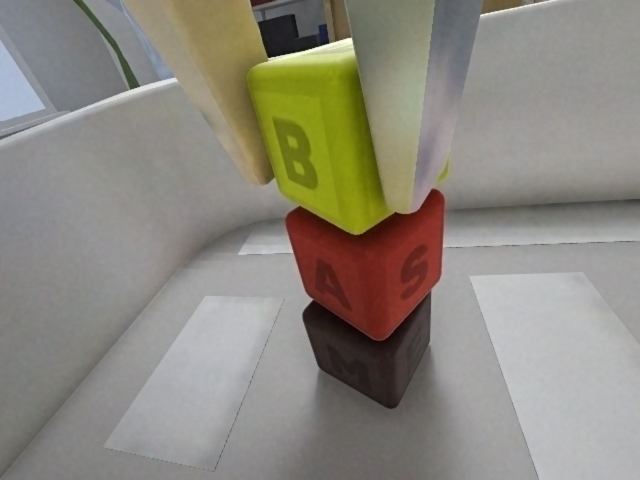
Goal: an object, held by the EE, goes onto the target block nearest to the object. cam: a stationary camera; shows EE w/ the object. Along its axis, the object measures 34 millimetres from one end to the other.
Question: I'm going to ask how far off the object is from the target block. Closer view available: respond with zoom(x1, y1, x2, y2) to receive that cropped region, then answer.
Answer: zoom(250, 0, 560, 310)
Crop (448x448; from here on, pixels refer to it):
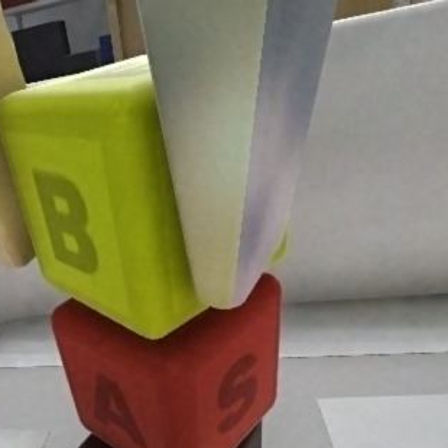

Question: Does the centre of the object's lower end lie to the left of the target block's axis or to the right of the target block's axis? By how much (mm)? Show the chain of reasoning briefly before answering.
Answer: Bottom at [159, 275], target block at [160, 290]
Gap along the axis ≈ 2.7 mm
Pushed straight on, it lands at [160, 287]
Its miss has a component of 1.0 px to the right
Scale that way ≈ 5.2 px/mm
Offset = 1.0 / 5.2 = 0.2 mm
=> 0.2 mm right

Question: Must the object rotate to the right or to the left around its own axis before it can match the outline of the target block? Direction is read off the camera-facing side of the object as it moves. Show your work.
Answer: Across its bottom, its midline runs from [91, 314] to [217, 242]
Matched to the target block, that would run from [98, 317] to [210, 240]
So it's rolled about 6° to the left
=> Right

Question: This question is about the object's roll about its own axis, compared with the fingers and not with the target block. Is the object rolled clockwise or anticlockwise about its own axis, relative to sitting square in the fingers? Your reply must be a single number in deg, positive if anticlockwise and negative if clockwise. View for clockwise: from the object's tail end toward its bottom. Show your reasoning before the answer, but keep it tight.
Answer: Across its bottom, its midline runs from [91, 314] to [217, 242]
Square in the fingers, that would run from [109, 321] to [199, 239]
So it's rolled about 16° clockwise
=> -16

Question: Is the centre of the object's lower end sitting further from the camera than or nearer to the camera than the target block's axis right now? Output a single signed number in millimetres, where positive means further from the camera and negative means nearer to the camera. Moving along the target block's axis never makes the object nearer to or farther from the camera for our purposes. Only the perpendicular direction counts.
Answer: 1.0

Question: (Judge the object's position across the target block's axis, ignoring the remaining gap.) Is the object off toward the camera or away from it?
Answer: away
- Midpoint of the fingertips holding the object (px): [124, 257]
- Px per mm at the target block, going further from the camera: 2.5
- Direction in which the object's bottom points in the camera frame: [0.18, 0.79, 0.59]
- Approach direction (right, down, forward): [0.19, 0.80, 0.57]
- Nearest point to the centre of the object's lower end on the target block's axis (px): [158, 278]
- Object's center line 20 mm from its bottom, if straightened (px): [145, 167]
